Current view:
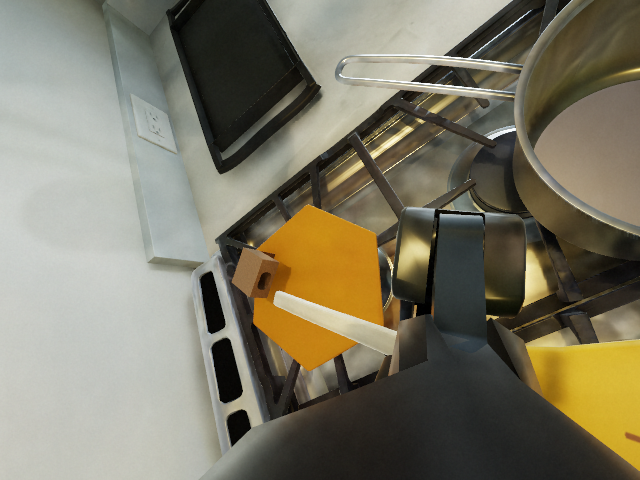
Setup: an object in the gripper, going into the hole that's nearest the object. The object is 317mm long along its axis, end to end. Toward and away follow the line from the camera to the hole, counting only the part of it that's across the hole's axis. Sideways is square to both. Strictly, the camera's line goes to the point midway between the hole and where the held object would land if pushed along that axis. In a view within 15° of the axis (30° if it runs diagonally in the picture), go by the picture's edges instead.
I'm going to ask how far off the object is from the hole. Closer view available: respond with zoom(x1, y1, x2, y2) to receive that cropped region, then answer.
zoom(230, 240, 330, 340)
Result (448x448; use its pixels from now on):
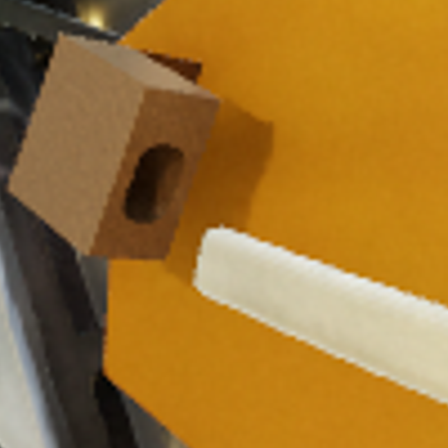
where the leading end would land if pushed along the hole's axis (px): [146, 212]
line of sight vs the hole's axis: 39.2°
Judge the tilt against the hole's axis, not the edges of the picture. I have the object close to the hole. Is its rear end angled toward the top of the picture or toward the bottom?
Top
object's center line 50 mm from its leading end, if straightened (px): [348, 361]
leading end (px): [208, 258]
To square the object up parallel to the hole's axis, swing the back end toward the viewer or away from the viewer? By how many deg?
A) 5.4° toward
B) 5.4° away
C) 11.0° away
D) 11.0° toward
C
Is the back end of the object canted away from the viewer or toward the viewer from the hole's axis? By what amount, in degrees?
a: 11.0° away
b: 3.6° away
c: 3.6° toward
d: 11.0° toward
d
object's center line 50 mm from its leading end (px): [338, 309]
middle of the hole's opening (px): [154, 184]
